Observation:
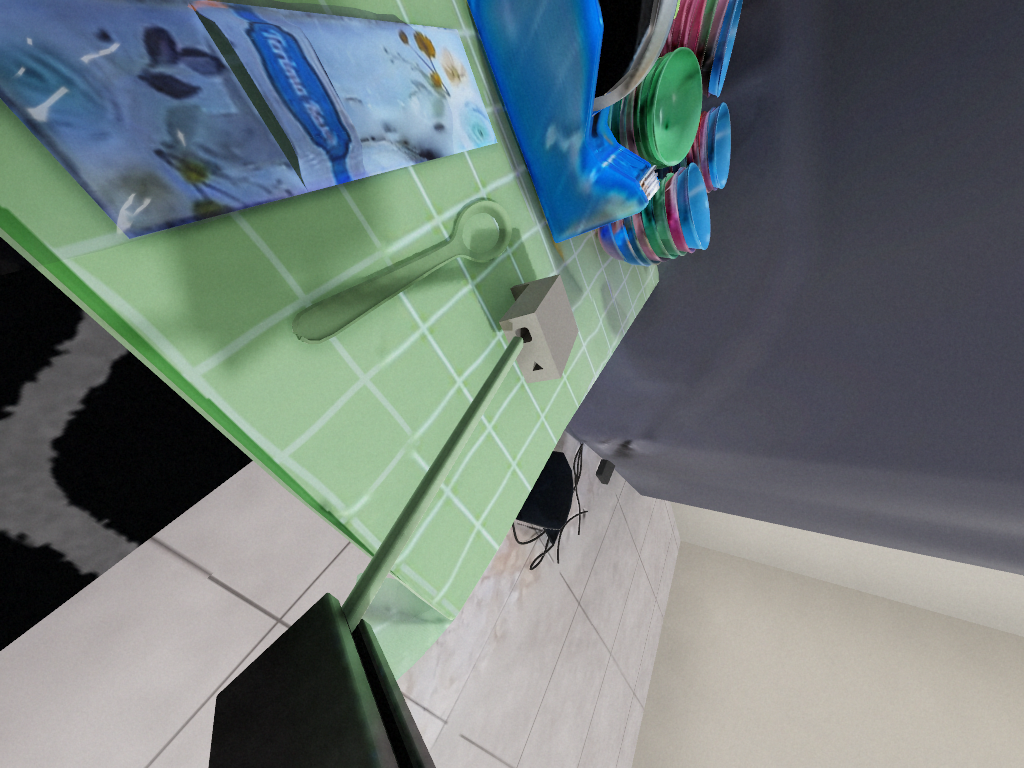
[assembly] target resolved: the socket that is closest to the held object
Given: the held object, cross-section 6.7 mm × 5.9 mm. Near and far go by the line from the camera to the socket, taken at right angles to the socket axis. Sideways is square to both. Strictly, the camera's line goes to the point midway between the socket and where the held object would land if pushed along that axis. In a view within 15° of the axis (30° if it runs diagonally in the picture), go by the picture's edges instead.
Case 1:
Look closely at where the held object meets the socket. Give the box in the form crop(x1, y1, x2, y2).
crop(460, 280, 560, 380)
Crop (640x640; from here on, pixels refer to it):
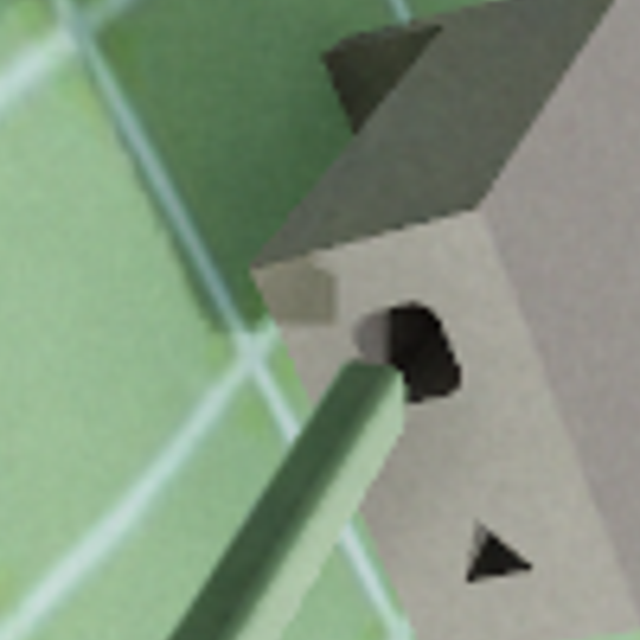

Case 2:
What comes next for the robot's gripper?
Twist the held object 23 degrees counterclockwise, as seen from its back end. Then guide it straight in.

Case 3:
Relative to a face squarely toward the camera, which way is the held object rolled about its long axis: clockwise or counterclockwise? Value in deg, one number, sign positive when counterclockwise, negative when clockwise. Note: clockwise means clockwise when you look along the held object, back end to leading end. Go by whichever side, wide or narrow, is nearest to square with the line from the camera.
28

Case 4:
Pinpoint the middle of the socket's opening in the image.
(407, 355)

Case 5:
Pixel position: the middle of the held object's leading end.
(375, 392)

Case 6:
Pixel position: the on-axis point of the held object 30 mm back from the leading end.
(253, 590)

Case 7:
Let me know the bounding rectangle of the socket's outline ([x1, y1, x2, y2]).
[352, 303, 461, 405]

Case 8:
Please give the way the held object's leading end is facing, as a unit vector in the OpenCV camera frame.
[0.31, -0.58, 0.75]

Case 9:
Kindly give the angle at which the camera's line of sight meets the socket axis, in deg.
34 degrees

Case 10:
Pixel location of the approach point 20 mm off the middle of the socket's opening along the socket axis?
(331, 473)
